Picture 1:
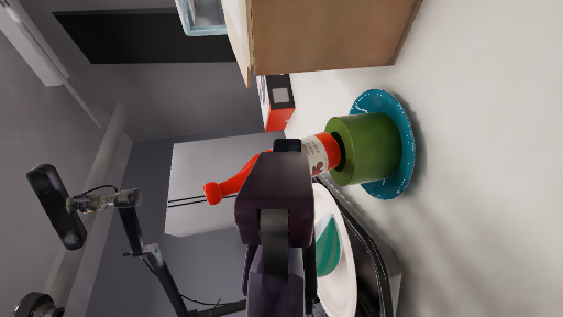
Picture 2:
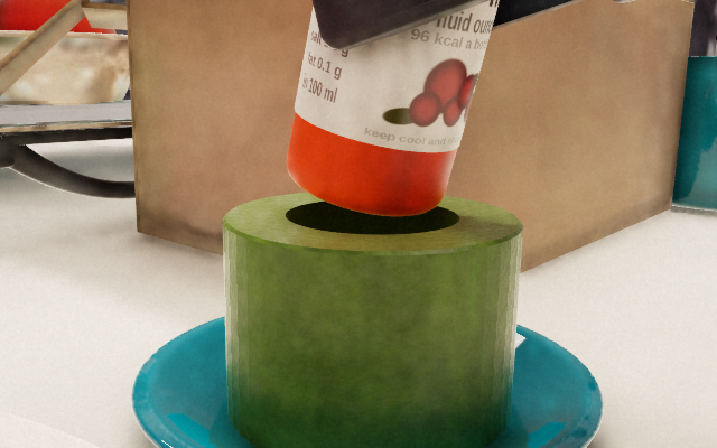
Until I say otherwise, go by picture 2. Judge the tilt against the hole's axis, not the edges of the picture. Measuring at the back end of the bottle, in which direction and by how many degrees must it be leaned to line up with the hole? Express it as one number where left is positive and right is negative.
+12°
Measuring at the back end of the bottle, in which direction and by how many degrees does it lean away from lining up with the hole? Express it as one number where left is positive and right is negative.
-12°
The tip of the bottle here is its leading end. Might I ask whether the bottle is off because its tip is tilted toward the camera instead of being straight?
No
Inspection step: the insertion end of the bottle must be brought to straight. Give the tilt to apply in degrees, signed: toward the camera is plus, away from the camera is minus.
9°
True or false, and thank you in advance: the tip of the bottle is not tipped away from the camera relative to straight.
False
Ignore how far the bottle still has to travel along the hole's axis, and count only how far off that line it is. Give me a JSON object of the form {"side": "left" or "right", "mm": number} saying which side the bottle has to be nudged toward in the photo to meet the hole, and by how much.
{"side": "right", "mm": 2.3}
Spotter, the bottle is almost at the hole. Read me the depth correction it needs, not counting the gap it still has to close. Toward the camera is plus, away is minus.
+2.8 mm
